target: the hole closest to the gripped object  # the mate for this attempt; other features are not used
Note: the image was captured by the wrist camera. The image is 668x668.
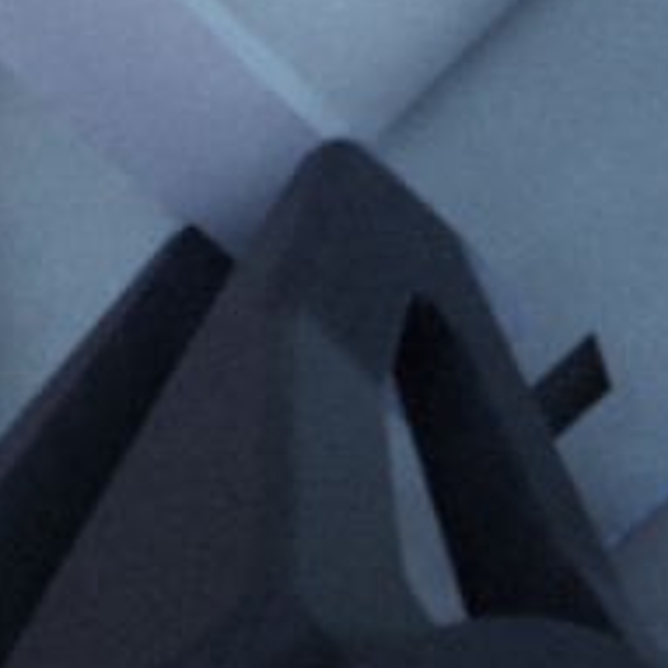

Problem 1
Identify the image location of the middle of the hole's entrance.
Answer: (543,412)
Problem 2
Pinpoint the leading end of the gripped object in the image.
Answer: (459,355)
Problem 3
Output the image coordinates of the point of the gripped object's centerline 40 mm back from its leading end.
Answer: (123,42)
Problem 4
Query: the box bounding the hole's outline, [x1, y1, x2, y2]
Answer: [478, 330, 612, 494]
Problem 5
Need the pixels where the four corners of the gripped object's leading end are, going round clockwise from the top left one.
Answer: (393,376), (514,287), (529,334), (404,424)
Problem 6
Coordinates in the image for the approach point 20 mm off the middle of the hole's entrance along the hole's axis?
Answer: (363,294)
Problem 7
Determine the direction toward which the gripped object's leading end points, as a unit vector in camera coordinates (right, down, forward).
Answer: [0.65, 0.63, 0.42]
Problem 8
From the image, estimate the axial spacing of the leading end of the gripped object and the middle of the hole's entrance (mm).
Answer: 10 mm
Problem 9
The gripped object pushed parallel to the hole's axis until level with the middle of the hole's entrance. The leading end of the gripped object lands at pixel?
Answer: (543,410)
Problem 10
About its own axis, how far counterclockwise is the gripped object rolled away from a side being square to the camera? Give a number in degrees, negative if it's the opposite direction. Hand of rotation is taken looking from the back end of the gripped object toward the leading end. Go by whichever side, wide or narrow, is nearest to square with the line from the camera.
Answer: -20
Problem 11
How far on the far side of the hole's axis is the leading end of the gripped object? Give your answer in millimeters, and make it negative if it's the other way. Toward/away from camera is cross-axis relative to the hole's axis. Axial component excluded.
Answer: 0
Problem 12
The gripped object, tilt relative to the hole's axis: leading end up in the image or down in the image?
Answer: Down
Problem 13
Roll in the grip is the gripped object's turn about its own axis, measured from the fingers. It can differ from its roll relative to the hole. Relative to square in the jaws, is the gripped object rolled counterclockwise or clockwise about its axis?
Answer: Counterclockwise
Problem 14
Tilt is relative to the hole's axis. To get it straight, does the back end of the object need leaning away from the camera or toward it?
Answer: Away from the camera
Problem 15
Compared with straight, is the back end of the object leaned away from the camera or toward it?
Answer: Toward the camera
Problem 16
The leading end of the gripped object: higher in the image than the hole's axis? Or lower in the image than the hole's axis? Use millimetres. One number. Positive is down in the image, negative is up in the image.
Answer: 0
